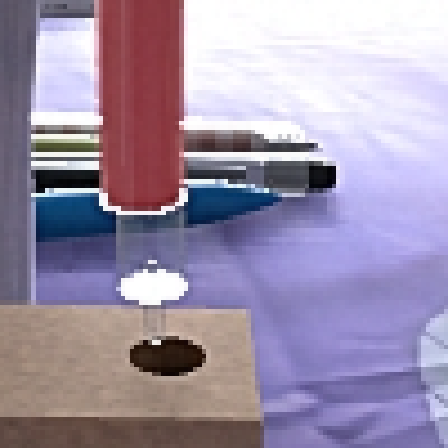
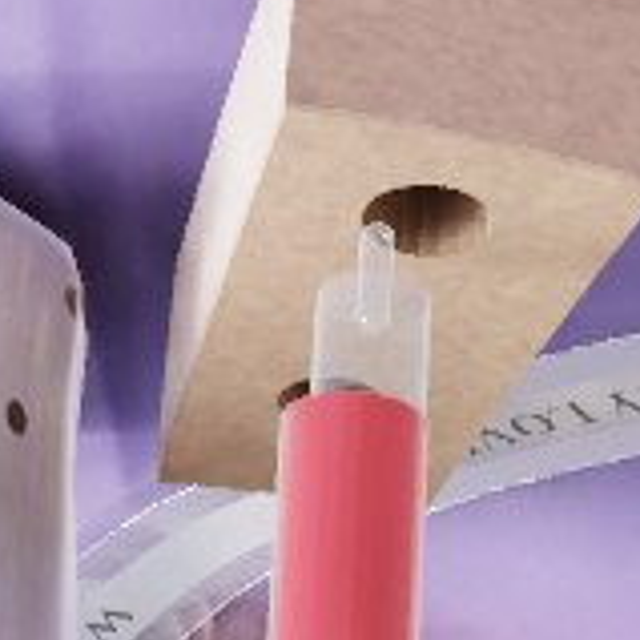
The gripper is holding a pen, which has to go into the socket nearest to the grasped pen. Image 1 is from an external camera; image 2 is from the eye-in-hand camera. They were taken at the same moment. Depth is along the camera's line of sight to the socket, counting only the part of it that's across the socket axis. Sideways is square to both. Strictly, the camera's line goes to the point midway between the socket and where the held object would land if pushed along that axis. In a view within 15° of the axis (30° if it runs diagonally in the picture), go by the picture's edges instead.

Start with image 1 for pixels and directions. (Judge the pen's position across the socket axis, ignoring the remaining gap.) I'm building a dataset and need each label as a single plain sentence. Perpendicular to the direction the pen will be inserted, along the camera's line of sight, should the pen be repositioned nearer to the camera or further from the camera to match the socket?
It should be repositioned nearer to the camera.

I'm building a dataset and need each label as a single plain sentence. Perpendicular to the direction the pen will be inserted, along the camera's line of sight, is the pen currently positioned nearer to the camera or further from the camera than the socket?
It is positioned further from the camera.

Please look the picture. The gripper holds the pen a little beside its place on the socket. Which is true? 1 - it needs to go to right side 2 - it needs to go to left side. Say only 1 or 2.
1

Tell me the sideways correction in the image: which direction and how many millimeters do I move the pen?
Right, 1.4 mm

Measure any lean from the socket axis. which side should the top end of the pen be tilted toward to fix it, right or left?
right

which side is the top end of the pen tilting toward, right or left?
left
